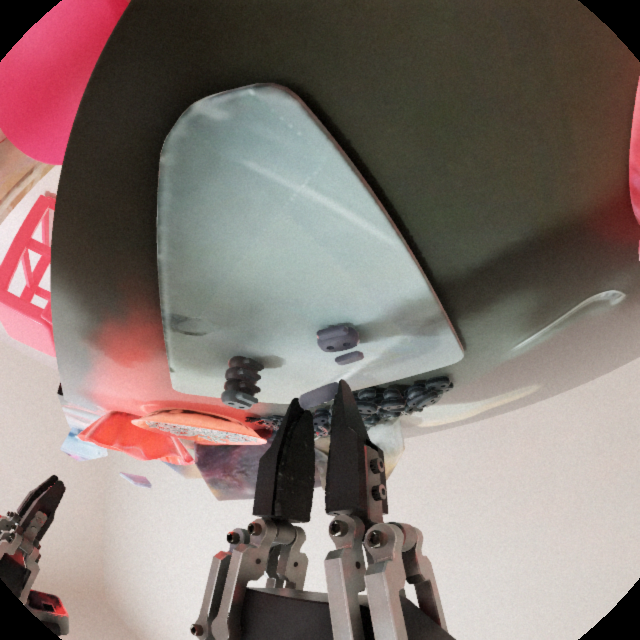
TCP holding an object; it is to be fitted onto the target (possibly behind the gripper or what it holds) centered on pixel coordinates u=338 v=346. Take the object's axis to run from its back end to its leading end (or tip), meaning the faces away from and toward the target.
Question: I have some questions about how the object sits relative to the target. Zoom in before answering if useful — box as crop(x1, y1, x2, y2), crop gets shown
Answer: crop(240, 300, 390, 450)
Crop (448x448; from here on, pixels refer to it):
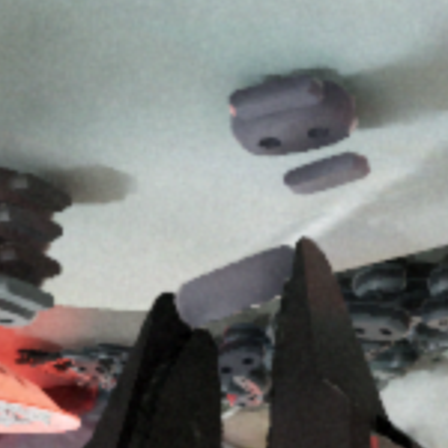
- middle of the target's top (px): [294, 137]
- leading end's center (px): [233, 265]
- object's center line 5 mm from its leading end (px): [244, 295]
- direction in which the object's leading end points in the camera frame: [-0.35, -0.89, 0.29]
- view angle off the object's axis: 86°
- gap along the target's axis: 23.0 mm
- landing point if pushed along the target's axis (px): [231, 136]
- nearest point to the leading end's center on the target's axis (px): [300, 266]
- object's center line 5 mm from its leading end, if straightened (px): [233, 295]
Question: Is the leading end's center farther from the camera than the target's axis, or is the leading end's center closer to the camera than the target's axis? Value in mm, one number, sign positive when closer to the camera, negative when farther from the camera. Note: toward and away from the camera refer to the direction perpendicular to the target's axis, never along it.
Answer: 1.4
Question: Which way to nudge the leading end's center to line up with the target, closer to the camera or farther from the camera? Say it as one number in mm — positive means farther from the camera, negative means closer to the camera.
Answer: 1.4
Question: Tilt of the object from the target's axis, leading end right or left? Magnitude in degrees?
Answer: left, 19°
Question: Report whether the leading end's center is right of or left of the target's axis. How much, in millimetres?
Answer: left, 10.6 mm
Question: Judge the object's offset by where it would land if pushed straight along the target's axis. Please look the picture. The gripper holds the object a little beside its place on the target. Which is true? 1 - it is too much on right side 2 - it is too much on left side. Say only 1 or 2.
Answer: 2
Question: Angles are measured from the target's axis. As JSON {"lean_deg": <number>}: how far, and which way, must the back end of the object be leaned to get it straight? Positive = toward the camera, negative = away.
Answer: {"lean_deg": 15}
